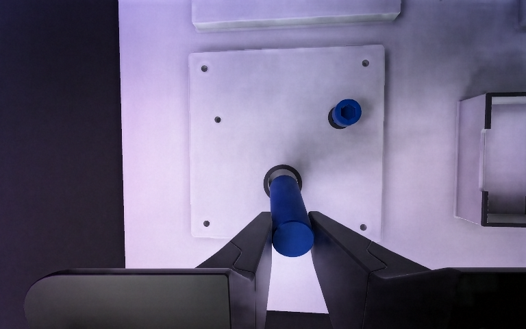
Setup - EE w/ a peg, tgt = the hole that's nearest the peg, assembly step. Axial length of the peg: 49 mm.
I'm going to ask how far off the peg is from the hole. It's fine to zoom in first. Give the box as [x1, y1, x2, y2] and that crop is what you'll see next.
[240, 140, 350, 250]
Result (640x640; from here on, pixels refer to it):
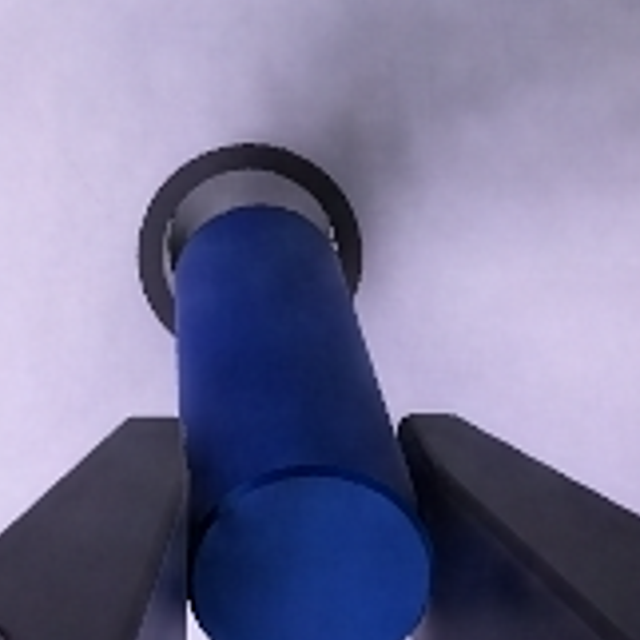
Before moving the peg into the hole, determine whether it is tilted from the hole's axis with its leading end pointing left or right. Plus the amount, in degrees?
4.4 degrees left
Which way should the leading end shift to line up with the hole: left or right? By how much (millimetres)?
0.8 mm left
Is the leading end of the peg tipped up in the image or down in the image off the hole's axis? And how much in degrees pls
14.8 degrees up
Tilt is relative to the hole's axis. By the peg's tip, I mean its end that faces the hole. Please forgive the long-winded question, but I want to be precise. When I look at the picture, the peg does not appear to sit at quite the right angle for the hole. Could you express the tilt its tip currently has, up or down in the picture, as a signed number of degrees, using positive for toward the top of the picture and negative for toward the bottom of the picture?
+14.8°
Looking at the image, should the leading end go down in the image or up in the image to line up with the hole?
Up
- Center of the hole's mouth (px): (249, 255)
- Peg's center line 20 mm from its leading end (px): (274, 375)
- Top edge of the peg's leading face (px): (259, 202)
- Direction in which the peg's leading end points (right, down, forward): [0.01, -0.30, 0.95]
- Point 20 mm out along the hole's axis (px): (246, 284)
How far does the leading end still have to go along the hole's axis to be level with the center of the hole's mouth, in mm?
Unclear when looking along the axis: about 0 to 11 mm. A look from the side would settle it.
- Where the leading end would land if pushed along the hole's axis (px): (257, 276)
